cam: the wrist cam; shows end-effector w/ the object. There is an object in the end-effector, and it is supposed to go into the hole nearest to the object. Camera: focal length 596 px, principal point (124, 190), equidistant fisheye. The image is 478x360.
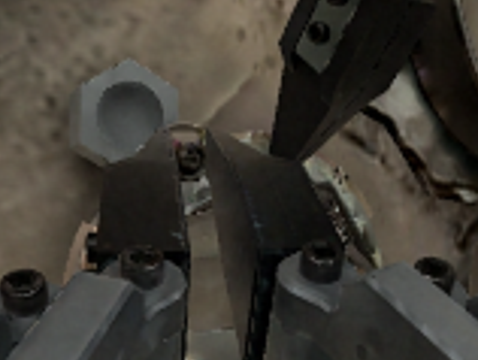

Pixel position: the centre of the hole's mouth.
(130, 115)
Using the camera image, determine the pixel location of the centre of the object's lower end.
(181, 151)
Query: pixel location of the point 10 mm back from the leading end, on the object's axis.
(188, 164)
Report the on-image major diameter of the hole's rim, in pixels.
70 px
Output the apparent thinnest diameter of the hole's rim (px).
67 px
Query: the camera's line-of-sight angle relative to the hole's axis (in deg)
16°
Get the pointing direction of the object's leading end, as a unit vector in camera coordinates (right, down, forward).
[-0.06, -0.35, 0.94]
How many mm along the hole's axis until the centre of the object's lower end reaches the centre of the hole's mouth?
Unclear at this size: roughly 12 to 29 mm. A closer look would help.
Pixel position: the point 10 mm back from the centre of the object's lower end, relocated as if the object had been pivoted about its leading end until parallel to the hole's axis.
(196, 149)
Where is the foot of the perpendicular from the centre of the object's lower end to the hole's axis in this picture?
(154, 105)
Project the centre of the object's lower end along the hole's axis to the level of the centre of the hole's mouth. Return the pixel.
(154, 154)
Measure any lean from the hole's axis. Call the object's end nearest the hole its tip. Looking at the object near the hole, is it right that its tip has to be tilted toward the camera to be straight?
Yes
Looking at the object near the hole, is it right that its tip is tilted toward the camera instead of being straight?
No
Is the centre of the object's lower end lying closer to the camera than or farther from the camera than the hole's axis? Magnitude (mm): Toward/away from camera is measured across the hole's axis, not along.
farther, 3.7 mm
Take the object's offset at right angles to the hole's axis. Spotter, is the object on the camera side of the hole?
No
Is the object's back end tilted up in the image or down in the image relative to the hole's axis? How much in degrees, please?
down, 16°
